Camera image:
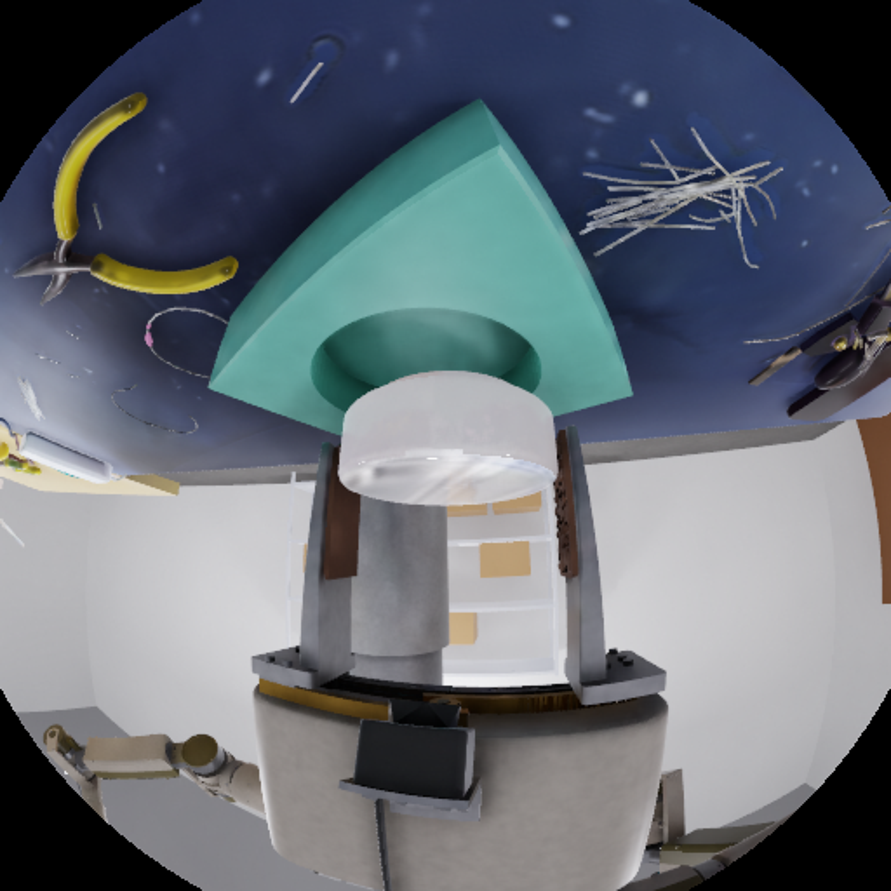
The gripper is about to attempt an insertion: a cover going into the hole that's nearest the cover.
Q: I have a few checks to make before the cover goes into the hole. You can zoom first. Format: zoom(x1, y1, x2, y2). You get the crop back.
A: zoom(200, 180, 650, 630)
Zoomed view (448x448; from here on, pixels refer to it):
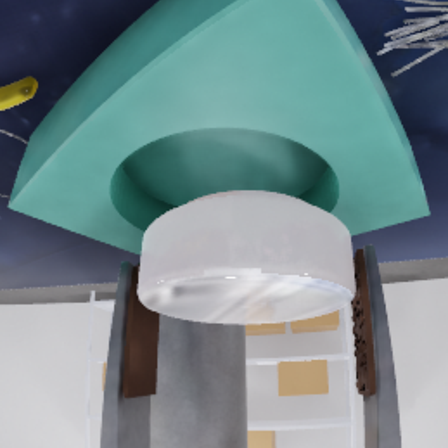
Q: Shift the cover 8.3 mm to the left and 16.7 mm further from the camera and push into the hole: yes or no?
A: No. That move goes the wrong way. Move the cover 8.3 mm to the left and 16.7 mm nearer to the camera. Then guide it straight in.
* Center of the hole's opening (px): (224, 204)
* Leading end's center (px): (247, 232)
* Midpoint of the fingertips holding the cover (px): (246, 268)
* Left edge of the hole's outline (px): (115, 208)
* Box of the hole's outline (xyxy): [109, 127, 339, 247]
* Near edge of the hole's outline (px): (219, 127)
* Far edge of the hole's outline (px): (227, 247)
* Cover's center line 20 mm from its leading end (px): (247, 281)
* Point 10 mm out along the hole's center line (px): (224, 230)
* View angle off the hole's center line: 61 degrees
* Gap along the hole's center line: 3.1 mm
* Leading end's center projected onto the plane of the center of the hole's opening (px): (246, 224)
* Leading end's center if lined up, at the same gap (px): (224, 212)
